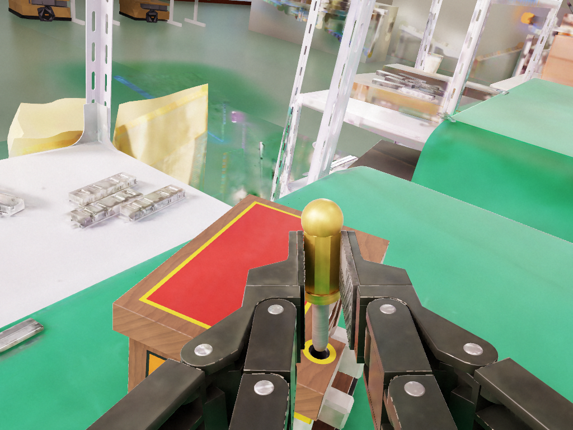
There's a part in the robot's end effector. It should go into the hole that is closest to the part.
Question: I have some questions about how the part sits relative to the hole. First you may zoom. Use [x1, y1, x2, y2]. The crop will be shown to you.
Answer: [280, 280, 380, 380]
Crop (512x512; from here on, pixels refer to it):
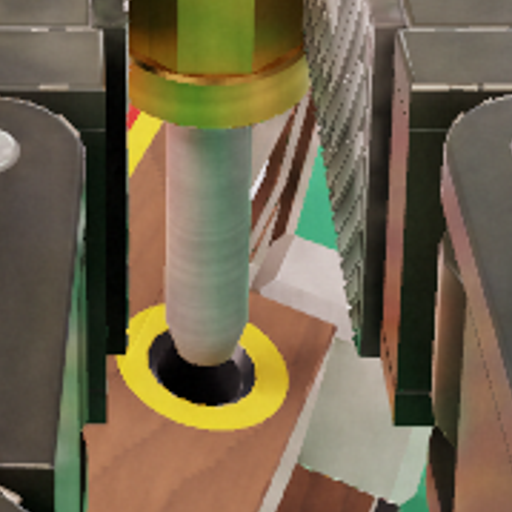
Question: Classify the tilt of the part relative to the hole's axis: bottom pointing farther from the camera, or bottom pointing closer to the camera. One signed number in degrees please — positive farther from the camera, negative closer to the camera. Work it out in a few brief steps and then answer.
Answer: If it were straight, the part would be seen about 48° from end-on
It's seen about 50° from end-on
Its top leans 50 - 48 = 2° farther from the camera, so its bottom points closer to the camera
Final answer: -2
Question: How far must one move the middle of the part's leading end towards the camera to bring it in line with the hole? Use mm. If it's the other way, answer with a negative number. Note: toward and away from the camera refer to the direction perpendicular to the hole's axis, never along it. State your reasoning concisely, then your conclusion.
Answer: Bottom at (205, 349), hole at (201, 364)
Gap along the axis ≈ 3.0 mm
Pushed straight in, it lands at (197, 380)
Its miss has a component of 16.7 px closer to the camera
Scale that way ≈ 9.36 px/mm
Offset = 16.7 / 9.36 = 1.8 mm
Final answer: -1.8
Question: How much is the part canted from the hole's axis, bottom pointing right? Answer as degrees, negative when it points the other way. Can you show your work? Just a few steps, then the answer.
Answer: Bottom at (205, 349)
20 mm back along its center line: (209, 121)
If it were straight, that would be at (263, 135)
The difference has a component of 55.5 px left
At about 14.49 px/mm, that's 55.5 / 14.49 = 3.8 mm
Its top leans asin(3.8 / 20) = 11° that way, so its bottom points right
Final answer: 11
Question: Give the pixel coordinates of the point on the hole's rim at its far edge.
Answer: (210, 332)
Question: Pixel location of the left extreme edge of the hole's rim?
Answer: (154, 350)
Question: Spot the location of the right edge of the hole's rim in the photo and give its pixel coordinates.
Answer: (249, 379)
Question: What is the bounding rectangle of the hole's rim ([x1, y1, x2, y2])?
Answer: [154, 329, 249, 400]
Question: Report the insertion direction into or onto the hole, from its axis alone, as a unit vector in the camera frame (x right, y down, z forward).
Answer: [-0.17, 0.87, 0.46]
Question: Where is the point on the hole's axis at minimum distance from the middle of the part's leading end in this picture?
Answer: (210, 333)
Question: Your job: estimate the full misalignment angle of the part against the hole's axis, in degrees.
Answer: 11
